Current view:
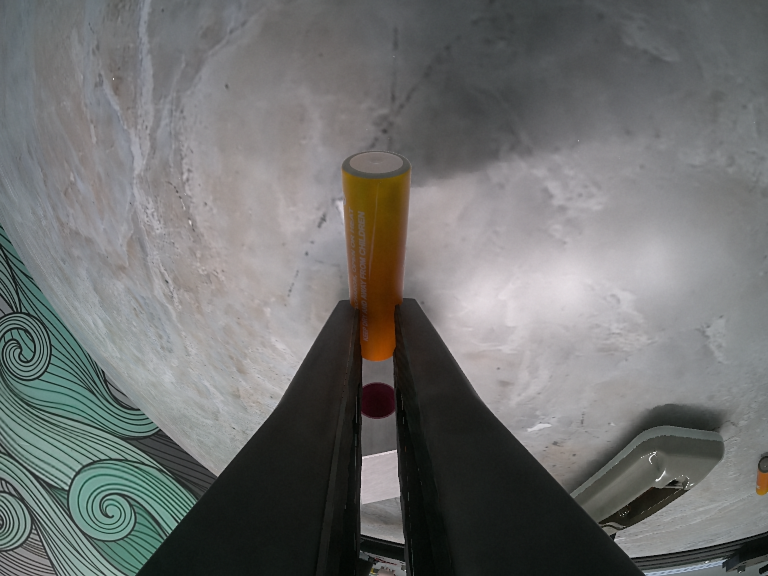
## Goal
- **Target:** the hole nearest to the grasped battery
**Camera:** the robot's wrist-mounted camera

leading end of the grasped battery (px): [376, 346]
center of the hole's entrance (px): [377, 399]
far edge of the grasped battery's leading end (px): [376, 329]
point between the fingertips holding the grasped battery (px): [376, 330]
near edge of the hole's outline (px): [377, 417]
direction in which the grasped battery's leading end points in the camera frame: [-0.01, 0.72, 0.69]
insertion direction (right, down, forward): [0.00, 0.77, 0.64]
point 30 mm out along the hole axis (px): [375, 327]
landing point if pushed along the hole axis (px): [377, 406]
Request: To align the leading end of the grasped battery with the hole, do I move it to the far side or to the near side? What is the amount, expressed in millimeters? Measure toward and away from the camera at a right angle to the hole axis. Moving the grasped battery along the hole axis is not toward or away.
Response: far side, 2 mm
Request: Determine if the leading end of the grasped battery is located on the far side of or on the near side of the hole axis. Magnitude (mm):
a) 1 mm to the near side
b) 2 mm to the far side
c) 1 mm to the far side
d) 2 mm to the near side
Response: d
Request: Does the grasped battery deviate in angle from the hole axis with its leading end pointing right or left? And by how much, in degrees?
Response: 0 degrees
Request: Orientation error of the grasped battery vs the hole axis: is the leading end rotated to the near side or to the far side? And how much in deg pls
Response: far side, 4 degrees
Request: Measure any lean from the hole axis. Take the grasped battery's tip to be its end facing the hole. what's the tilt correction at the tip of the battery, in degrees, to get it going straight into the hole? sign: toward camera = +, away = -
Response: +4°
